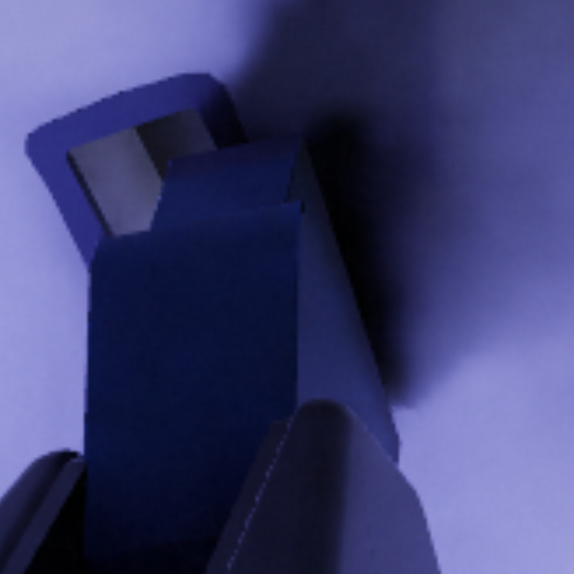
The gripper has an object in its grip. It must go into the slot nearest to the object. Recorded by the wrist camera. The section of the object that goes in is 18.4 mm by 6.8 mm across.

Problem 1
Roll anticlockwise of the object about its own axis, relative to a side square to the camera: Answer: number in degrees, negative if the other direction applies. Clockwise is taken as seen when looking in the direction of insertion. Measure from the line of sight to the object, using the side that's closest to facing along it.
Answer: 27

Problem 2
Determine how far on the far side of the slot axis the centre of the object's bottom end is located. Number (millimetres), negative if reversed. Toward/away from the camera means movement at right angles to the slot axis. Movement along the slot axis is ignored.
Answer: -2

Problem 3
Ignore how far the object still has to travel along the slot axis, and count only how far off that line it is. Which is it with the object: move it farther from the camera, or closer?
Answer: Move it farther from the camera, 2 mm.

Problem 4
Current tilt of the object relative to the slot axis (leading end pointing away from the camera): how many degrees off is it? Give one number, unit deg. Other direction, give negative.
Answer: -1

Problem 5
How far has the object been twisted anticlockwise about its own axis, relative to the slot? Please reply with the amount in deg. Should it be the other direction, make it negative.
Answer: -8

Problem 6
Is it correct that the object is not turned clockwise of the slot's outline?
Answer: No

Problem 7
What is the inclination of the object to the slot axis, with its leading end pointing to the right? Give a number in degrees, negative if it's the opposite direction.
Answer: -1

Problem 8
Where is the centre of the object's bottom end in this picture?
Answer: [288, 306]

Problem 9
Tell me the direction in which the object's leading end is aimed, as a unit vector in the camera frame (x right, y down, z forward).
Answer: [0.10, -0.54, 0.84]

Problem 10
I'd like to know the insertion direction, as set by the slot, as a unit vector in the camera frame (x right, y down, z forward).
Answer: [0.11, -0.52, 0.85]

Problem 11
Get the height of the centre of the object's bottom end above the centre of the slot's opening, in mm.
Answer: 2 mm

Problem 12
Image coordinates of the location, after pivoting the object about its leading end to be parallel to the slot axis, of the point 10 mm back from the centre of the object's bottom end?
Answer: [261, 415]

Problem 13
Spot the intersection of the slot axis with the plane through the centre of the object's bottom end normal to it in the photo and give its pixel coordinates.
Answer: [203, 312]

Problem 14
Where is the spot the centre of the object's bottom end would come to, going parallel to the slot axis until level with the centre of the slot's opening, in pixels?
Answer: [294, 283]
